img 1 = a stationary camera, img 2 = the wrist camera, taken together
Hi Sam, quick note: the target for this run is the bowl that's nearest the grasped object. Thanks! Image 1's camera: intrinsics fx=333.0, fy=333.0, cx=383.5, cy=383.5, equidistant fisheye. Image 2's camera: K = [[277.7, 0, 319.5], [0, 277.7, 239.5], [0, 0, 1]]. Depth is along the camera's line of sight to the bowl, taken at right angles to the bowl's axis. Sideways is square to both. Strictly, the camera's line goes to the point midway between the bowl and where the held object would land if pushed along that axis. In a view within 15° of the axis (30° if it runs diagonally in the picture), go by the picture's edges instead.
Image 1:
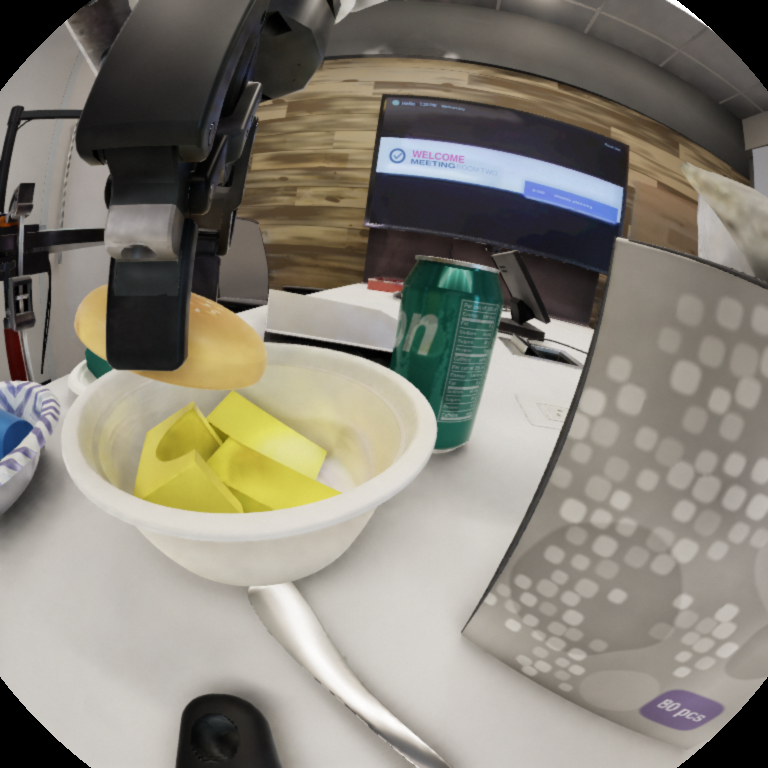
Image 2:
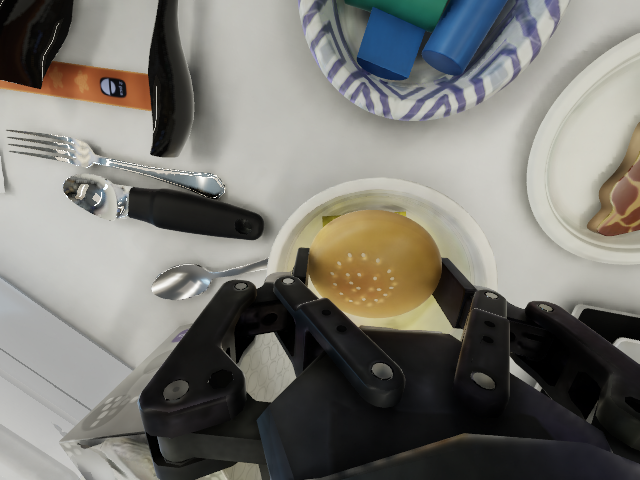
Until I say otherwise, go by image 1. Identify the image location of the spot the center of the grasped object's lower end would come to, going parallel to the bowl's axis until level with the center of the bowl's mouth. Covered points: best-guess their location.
(174, 399)
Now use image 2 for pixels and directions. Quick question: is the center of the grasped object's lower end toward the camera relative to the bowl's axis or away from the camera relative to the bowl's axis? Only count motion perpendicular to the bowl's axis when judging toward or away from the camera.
toward
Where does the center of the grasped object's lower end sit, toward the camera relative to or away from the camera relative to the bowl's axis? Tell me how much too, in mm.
toward, 29.8 mm
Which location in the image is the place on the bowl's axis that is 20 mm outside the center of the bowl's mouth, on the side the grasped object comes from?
(375, 307)
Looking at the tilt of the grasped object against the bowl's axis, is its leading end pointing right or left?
right
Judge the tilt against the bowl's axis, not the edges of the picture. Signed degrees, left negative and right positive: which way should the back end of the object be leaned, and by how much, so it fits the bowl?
+2.0°
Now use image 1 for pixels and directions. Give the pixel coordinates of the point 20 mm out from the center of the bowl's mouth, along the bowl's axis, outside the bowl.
(245, 344)
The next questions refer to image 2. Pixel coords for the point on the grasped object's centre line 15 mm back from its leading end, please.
(371, 283)
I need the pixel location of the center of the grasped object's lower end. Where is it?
(371, 264)
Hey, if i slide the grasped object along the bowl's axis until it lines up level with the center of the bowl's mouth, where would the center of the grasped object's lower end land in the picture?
(371, 251)
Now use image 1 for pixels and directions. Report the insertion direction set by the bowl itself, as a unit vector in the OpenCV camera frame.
[-0.13, 0.93, 0.35]
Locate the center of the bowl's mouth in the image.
(245, 391)
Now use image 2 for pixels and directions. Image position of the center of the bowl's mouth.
(374, 291)
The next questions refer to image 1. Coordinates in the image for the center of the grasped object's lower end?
(169, 344)
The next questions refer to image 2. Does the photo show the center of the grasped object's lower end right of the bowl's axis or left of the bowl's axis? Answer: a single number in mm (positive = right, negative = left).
-0.8
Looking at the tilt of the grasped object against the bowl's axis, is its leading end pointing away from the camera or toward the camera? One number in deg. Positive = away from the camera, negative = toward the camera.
-19.6
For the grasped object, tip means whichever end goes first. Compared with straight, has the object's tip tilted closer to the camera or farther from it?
Closer to the camera.
